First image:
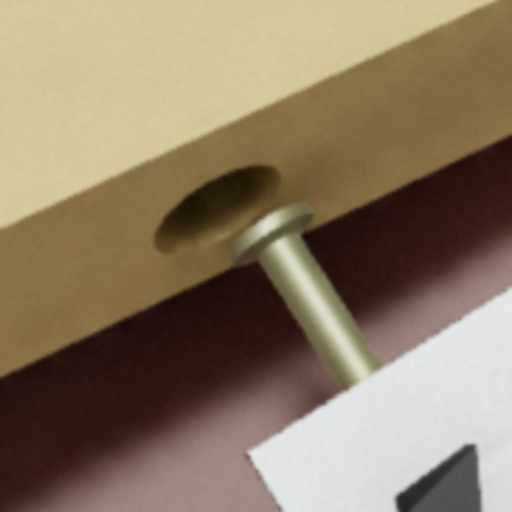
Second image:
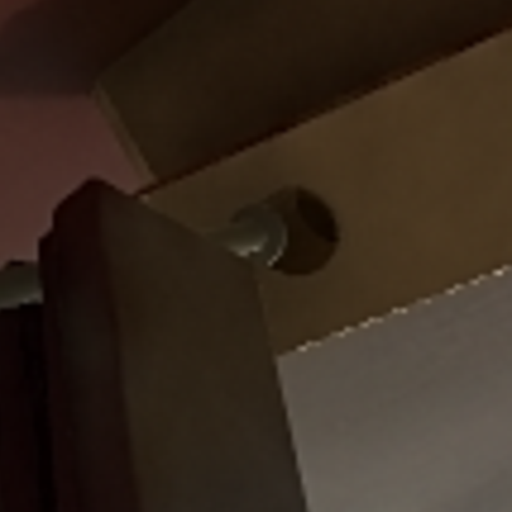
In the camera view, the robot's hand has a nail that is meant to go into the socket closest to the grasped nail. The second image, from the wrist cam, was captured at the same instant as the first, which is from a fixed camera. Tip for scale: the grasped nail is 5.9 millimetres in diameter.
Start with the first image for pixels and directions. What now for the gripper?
Swing the nail's tail end 11° closer to the camera, pivoting on its leading end. Shift the nail 2.0 mm left and 1.9 mm closer to the camera. Then guide it straight in.
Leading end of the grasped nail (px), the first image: (266, 228)
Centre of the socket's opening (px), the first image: (217, 210)
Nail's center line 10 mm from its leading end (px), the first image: (351, 360)
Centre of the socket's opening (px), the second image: (293, 231)
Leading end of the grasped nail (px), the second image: (259, 234)
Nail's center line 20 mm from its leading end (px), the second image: (146, 258)
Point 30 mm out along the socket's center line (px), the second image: (165, 323)
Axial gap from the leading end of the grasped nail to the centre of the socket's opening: 2.0 mm
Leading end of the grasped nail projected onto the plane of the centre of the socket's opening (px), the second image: (267, 228)
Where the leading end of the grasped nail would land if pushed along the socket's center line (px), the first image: (251, 203)
